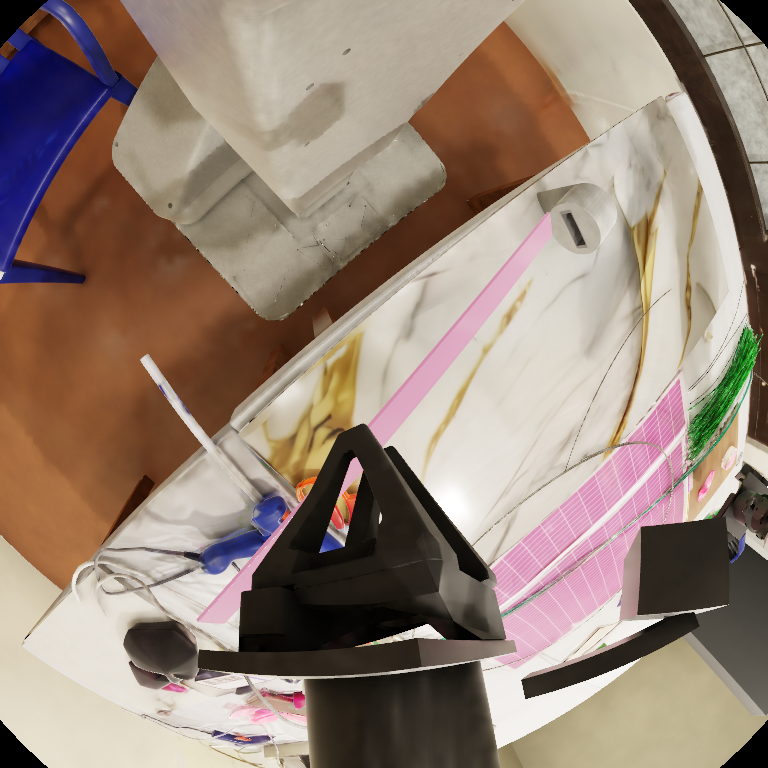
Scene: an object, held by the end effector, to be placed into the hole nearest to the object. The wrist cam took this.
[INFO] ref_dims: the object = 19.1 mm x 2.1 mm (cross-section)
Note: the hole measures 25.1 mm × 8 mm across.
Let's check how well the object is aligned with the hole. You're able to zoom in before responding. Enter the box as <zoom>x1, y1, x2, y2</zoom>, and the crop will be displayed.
<zoom>490, 180, 600, 290</zoom>
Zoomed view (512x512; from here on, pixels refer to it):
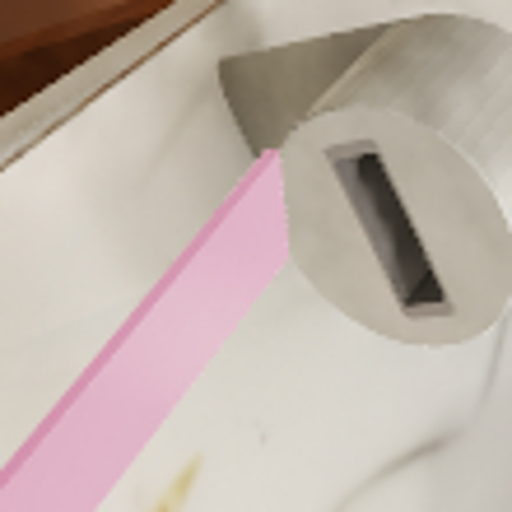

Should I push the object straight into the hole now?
Not yet. Swing the object's rear end 3° left and 2° farther from the camera, pivoting on its leading end. Turn it 26° counterclockwise, as seen from its rear end. Move the object 14.8 mm right and 6.5 mm closer to the camera. Then push it straight in.

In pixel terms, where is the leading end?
x=279, y=202

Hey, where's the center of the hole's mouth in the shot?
x=390, y=231

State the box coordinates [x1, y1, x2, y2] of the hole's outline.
[332, 151, 446, 306]

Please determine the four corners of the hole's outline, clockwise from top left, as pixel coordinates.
x=332, y=161, x=375, y=151, x=446, y=301, x=403, y=306

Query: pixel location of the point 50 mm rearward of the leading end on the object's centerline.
x=131, y=389

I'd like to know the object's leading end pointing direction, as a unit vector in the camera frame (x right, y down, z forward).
[0.64, -0.73, 0.23]

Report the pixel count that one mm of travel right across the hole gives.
7.0

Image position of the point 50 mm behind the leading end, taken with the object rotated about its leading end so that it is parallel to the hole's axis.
x=111, y=384

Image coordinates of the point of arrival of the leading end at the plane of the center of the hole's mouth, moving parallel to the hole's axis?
x=294, y=186
